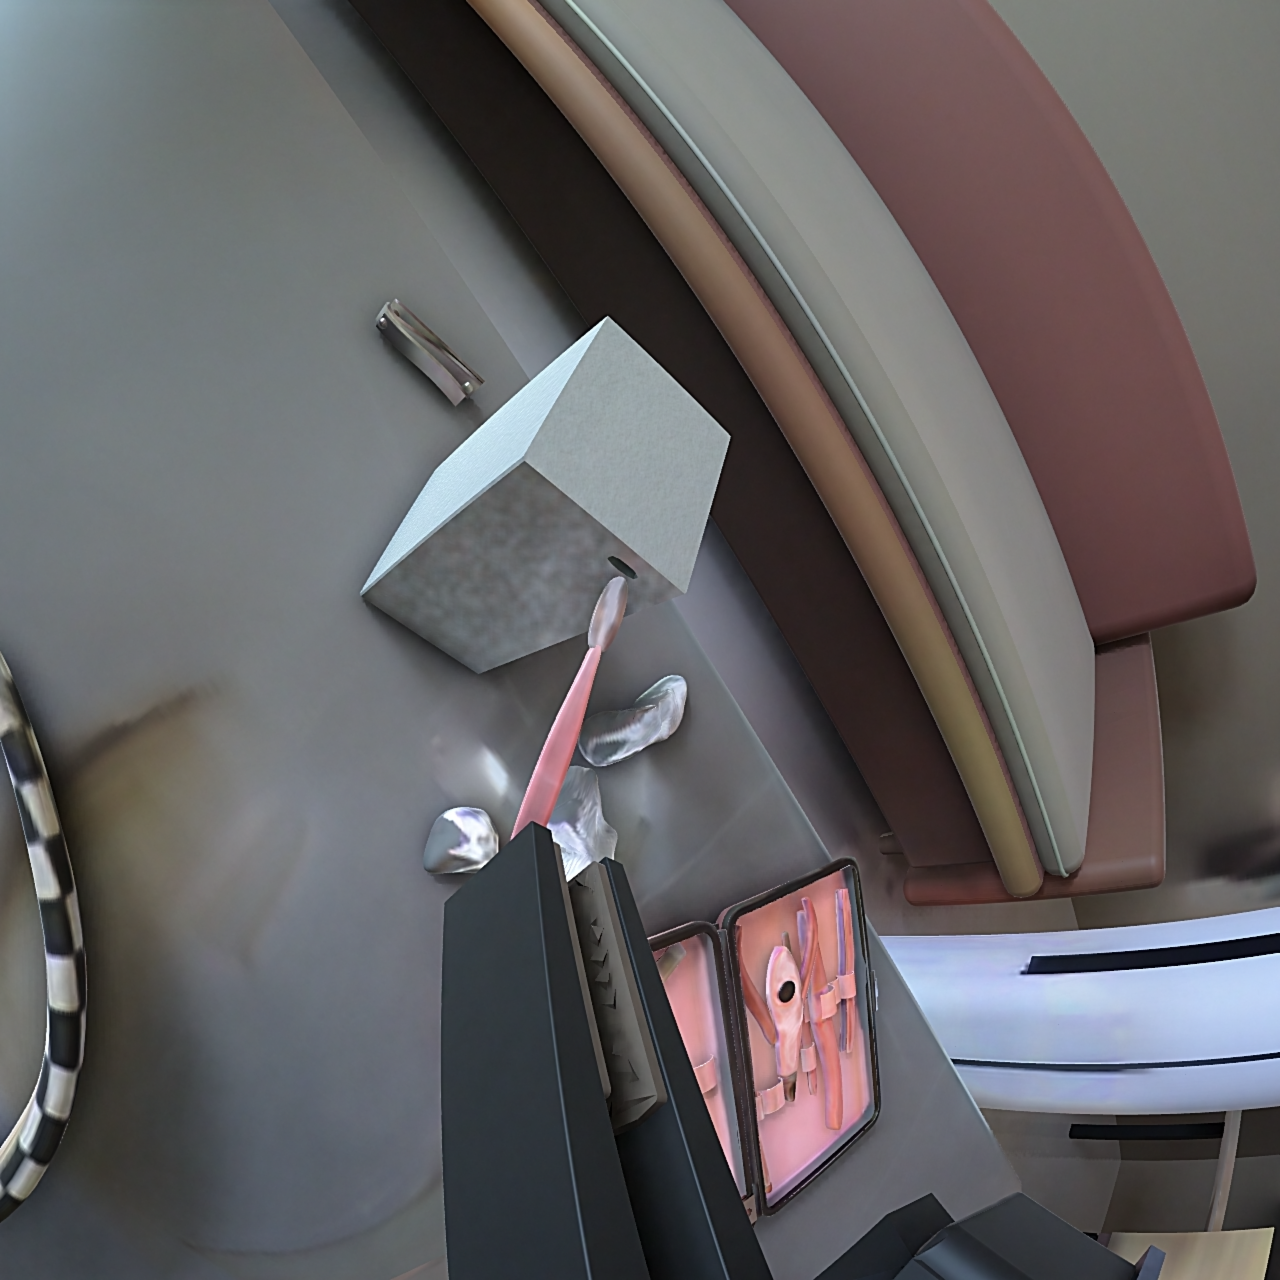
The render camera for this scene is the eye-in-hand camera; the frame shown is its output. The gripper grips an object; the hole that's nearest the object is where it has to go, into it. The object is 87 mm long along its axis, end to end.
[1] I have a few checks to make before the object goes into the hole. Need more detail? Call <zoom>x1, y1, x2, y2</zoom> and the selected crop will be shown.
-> <zoom>540, 490, 730, 680</zoom>
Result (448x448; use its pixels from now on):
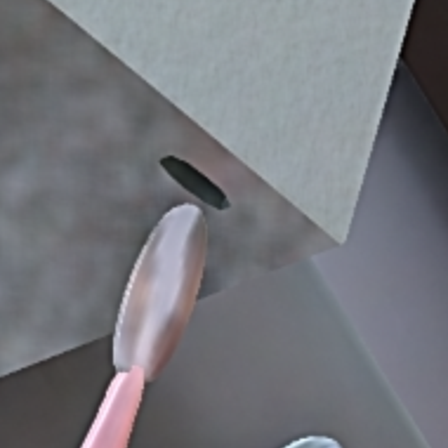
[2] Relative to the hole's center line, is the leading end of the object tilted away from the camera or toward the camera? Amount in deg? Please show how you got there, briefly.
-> Leading end at (192, 209)
20 mm back along its center line: (116, 415)
If it were straight, that would be at (123, 400)
The difference has a component of 20.7 px away from the camera
At about 5.65 px/mm, that's 20.7 / 5.65 = 3.7 mm
Its back end leans asin(3.7 / 20) = 11° that way, so its leading end points toward the camera
Final answer: Toward, 11°
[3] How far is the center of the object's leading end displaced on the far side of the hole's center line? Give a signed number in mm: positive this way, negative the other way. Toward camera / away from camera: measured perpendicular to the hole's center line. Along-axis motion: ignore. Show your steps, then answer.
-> Leading end at (192, 209), hole at (195, 183)
Gap along the axis ≈ 1.3 mm
Pushed straight in, it lands at (196, 198)
Its miss has a component of 14.0 px away from the camera
Scale that way ≈ 6.72 px/mm
Offset = 14.0 / 6.72 = 2.1 mm
Final answer: 2.1
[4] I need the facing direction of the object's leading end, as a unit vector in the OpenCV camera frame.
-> [0.30, -0.89, 0.35]
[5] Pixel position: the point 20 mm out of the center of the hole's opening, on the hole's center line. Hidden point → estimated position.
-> (126, 373)
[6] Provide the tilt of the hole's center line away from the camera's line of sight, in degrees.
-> 54°
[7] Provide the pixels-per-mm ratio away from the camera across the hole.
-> 6.8
